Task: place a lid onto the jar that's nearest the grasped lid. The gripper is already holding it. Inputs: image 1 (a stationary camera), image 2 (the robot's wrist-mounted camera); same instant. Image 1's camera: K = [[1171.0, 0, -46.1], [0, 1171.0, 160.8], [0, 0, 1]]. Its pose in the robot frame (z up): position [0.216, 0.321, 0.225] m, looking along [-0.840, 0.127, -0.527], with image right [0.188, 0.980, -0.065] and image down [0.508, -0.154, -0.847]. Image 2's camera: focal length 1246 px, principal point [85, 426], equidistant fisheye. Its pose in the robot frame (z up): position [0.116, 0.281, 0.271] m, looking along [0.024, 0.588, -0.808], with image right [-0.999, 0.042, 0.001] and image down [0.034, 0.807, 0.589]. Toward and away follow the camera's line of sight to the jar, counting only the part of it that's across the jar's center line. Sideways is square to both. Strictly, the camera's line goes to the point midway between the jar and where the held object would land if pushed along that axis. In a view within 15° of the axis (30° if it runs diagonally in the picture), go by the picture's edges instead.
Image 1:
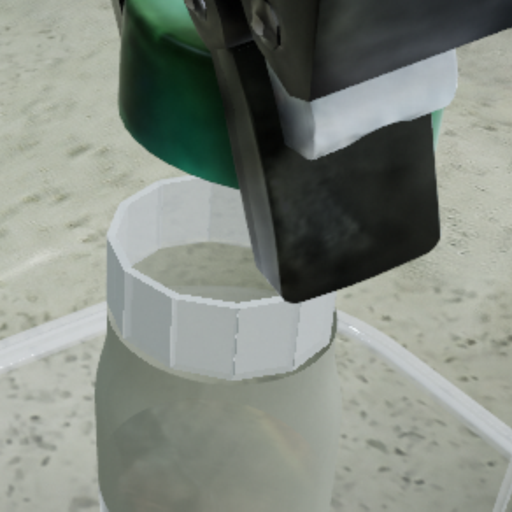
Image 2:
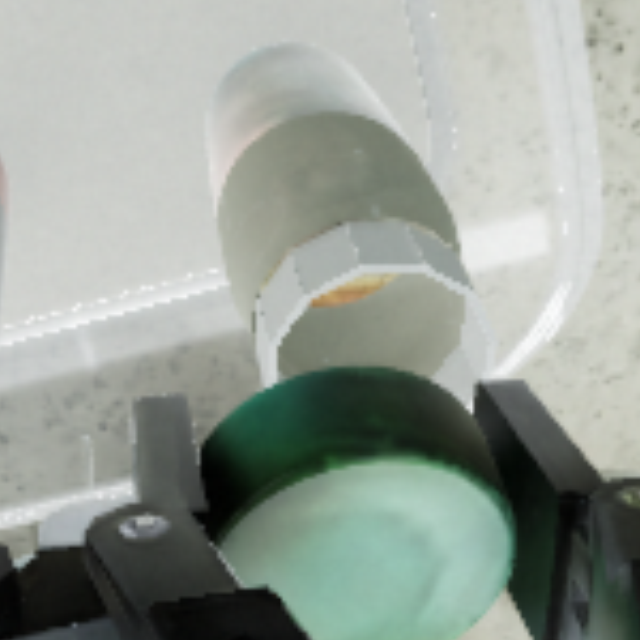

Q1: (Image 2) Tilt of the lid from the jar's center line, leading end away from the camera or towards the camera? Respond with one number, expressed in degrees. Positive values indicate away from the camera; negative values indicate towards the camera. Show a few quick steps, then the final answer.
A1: If it were straight, the lid would be seen about 40° from end-on
It's seen about 43° from end-on
Its back end leans 43 - 40 = 3° away from the camera, so its leading end points towards the camera
Answer: -3
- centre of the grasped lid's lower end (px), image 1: [272, 121]
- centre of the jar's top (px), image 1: [224, 234]
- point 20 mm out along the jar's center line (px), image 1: [231, 125]
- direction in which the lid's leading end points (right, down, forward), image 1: [0.02, 0.86, 0.52]
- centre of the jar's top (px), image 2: [382, 367]
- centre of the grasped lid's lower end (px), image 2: [336, 486]
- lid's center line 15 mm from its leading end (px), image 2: [355, 566]
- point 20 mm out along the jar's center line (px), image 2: [410, 446]
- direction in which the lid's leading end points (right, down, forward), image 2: [-0.01, -0.63, 0.78]
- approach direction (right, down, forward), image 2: [0.00, -0.59, 0.81]
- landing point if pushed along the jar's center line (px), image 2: [307, 374]
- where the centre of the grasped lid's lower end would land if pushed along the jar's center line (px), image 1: [258, 277]
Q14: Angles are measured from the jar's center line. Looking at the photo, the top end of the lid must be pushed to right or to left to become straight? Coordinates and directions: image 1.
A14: left
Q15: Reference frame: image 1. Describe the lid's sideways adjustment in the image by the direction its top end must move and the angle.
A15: Left, 2°
